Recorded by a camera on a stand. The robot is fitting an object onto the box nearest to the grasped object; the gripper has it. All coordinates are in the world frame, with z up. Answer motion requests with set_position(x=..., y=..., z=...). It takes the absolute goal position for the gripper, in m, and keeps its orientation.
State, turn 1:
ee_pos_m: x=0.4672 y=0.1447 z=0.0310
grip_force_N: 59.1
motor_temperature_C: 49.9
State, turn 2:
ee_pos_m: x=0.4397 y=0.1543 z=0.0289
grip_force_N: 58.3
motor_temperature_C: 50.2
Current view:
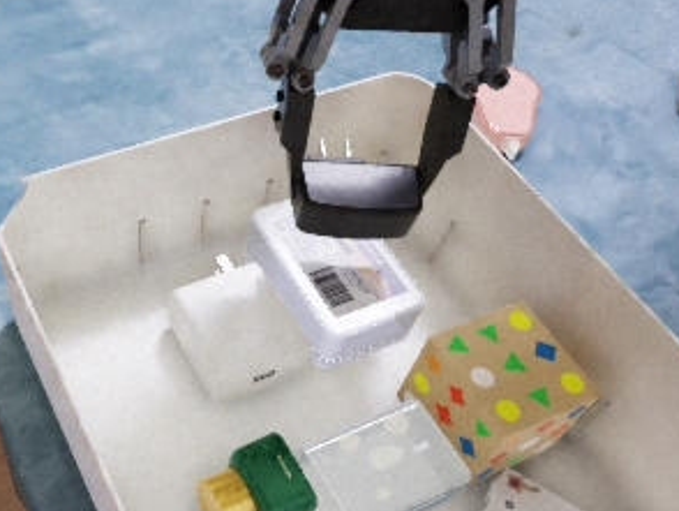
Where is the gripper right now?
x=0.4397 y=0.1543 z=0.0289

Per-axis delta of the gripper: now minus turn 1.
x=-0.0275 y=0.0096 z=-0.0021
